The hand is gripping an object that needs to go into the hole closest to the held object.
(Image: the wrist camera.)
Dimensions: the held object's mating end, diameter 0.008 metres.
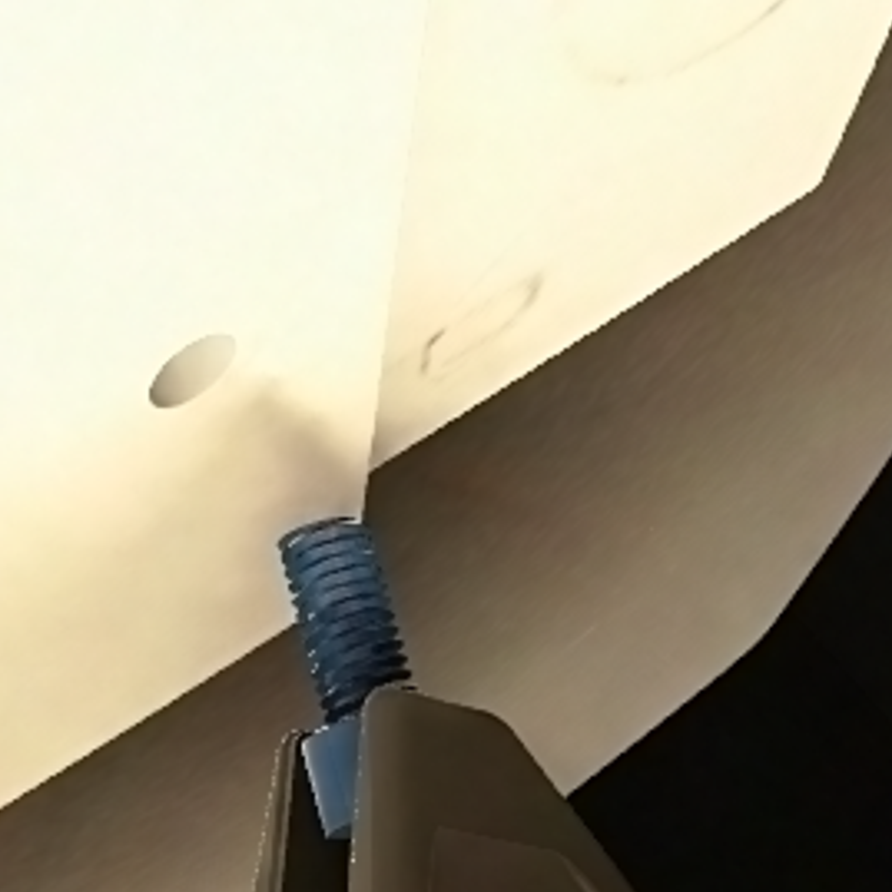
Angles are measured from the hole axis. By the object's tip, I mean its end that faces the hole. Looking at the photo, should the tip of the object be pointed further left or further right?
It should be pointed further left.

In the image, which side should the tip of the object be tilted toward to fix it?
Left

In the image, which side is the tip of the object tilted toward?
Right

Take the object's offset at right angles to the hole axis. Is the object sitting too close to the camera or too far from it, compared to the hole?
Too far

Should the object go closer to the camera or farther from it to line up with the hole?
Closer

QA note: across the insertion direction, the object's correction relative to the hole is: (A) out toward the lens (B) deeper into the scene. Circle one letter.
A
